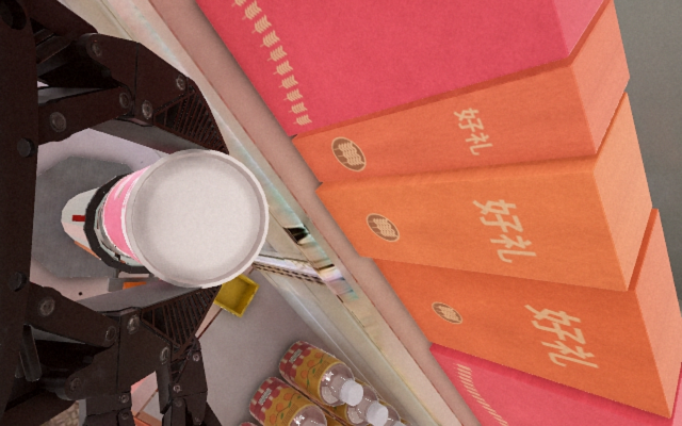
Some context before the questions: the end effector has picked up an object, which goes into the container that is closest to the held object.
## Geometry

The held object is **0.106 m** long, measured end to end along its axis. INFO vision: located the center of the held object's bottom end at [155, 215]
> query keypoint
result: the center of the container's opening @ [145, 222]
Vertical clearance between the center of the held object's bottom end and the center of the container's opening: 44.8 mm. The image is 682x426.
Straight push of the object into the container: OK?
No. Swing the object's rear end 2.9° right, pivoting on its leading end. Shift the object 4 mm right and 6 mm toward the bottom of the picture. Then push it straight in.
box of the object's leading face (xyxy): [101, 169, 202, 261]
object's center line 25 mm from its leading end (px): [163, 215]
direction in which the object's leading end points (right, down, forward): [-0.60, -0.01, 0.80]
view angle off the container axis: 12.7°
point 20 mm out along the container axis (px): [152, 223]
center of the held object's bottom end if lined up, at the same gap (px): [162, 224]
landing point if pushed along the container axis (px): [139, 214]
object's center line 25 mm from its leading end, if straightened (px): [166, 215]
